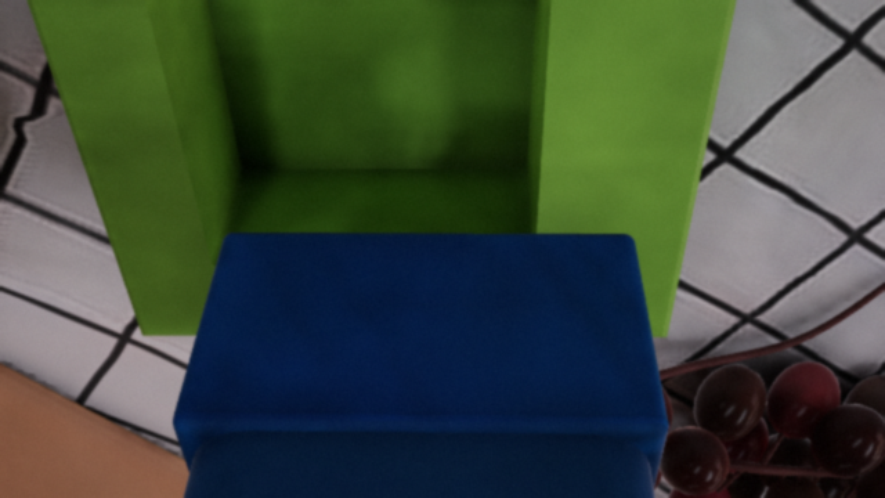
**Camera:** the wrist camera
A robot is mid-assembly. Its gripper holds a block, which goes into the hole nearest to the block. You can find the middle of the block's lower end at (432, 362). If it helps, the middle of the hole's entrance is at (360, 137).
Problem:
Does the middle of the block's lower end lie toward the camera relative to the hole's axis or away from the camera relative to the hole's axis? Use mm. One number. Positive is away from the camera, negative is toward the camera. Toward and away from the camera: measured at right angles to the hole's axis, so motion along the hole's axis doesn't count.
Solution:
26
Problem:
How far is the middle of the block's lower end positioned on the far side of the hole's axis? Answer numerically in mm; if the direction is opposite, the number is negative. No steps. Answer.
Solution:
26
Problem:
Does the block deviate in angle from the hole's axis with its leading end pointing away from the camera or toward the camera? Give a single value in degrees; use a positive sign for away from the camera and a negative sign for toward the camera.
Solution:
0
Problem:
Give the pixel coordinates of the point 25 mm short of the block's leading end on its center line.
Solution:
(427, 484)
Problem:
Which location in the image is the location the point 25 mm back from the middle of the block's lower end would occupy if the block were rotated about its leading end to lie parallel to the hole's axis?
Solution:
(427, 484)
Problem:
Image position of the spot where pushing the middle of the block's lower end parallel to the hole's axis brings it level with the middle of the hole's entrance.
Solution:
(436, 250)
